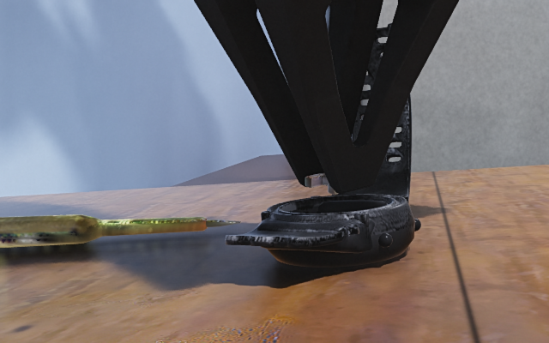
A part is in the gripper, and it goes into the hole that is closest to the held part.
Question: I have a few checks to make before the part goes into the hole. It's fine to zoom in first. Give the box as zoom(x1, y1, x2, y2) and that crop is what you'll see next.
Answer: zoom(170, 60, 420, 310)
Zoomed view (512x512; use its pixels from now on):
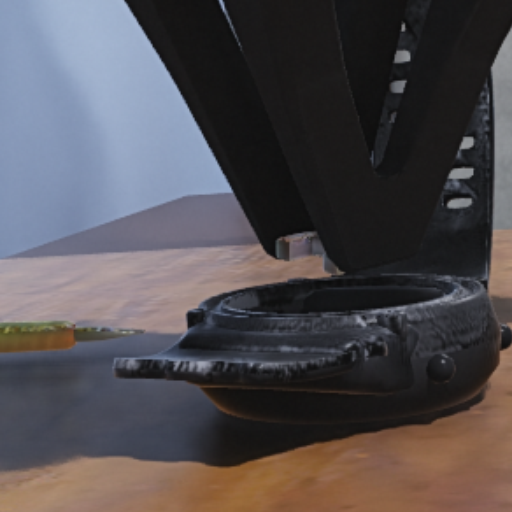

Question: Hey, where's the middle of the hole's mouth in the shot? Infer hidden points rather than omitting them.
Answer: (340, 294)

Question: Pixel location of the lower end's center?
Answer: (332, 260)

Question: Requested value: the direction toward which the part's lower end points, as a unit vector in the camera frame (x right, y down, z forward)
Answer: [0.01, 0.97, 0.24]

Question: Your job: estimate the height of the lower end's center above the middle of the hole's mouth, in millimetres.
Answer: 5.3 mm

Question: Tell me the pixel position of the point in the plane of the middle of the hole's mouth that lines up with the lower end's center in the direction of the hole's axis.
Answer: (334, 293)

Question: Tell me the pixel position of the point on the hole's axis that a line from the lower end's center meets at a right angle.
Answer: (337, 261)

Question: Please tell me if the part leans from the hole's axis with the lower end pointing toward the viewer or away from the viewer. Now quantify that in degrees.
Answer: Away, 8 deg

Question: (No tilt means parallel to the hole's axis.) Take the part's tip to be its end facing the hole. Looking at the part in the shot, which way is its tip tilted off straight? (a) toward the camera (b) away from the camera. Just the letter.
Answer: b

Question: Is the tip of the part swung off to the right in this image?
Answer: No.

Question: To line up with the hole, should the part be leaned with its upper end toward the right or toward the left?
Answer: Its upper end should be leaned toward the left.
